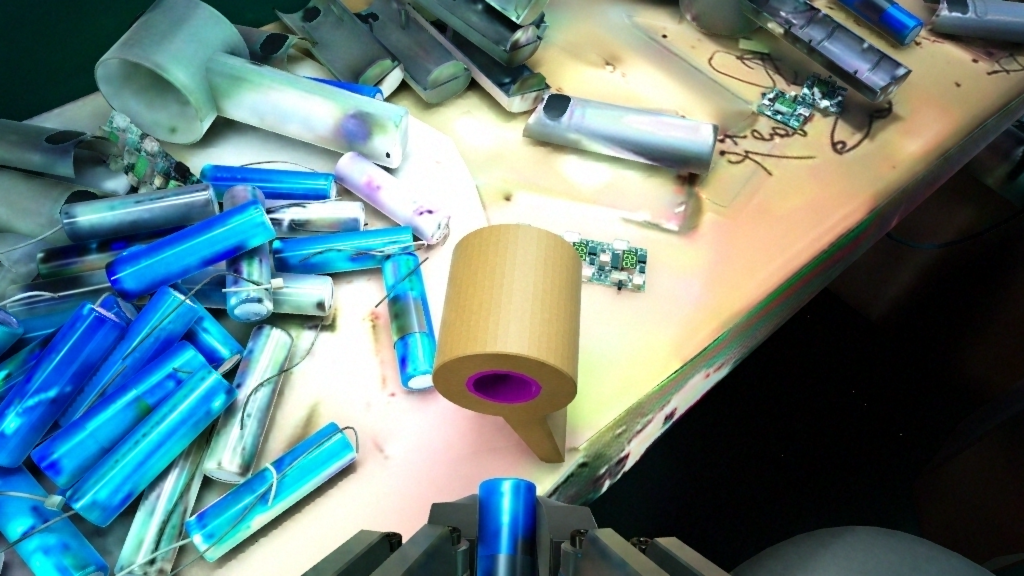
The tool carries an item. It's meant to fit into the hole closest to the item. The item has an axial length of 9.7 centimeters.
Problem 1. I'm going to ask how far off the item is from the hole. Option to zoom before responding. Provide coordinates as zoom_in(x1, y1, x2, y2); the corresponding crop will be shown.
zoom_in(340, 266, 650, 576)
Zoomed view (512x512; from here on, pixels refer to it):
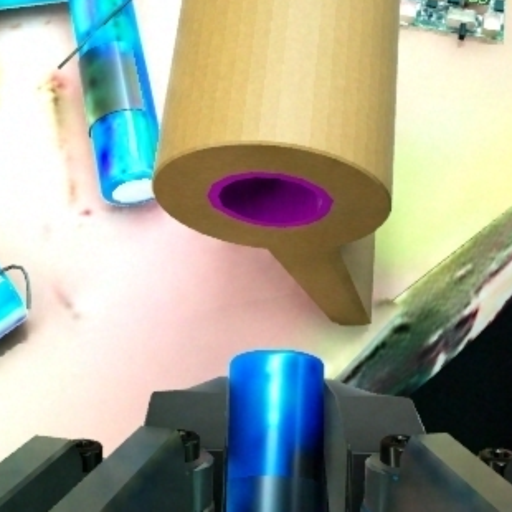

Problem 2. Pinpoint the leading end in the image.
(276, 360)

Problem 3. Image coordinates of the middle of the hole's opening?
(270, 201)

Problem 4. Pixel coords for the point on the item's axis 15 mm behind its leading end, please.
(274, 443)

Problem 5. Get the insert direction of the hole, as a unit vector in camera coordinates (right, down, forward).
[0.09, -0.83, 0.55]

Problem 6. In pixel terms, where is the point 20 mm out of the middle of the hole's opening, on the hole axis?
(261, 295)

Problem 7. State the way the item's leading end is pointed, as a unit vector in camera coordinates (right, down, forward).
[0.02, -0.87, 0.50]

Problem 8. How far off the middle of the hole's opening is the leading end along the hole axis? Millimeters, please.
32.3 mm

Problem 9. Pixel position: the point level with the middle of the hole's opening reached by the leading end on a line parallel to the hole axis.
(291, 204)

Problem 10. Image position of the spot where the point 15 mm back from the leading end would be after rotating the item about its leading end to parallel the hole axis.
(269, 441)

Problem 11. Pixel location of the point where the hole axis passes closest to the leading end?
(254, 357)

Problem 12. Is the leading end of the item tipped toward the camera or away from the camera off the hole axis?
Toward

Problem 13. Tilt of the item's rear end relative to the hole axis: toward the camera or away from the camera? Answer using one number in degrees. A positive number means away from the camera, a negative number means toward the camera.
4

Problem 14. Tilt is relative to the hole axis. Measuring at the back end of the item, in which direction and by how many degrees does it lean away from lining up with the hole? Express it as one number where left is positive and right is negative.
-4°
